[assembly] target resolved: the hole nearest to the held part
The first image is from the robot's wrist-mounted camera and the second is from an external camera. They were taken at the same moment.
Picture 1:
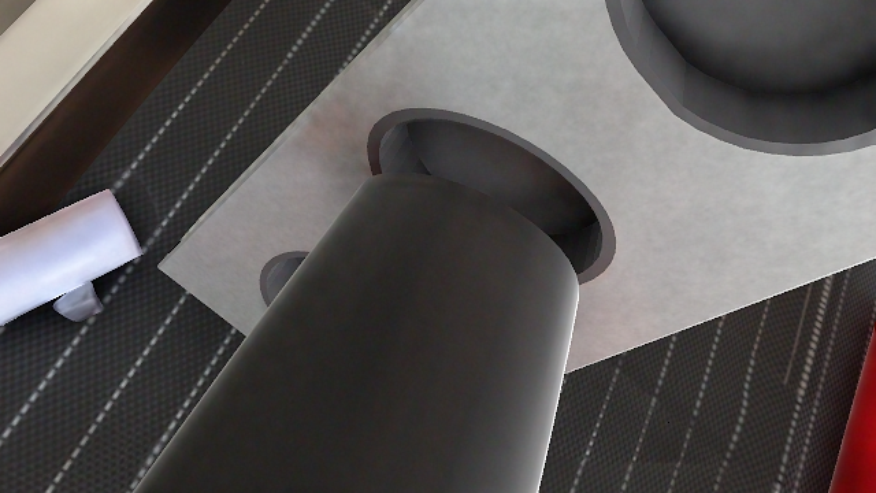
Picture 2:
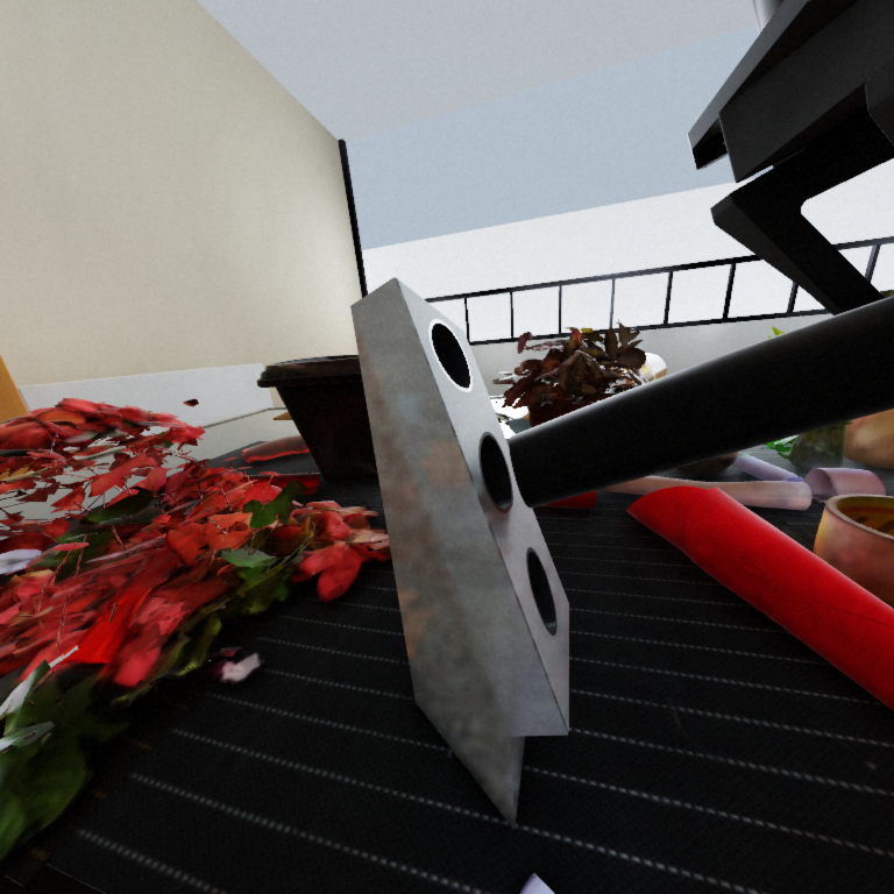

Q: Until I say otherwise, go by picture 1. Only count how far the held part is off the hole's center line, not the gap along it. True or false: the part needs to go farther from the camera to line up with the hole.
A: False
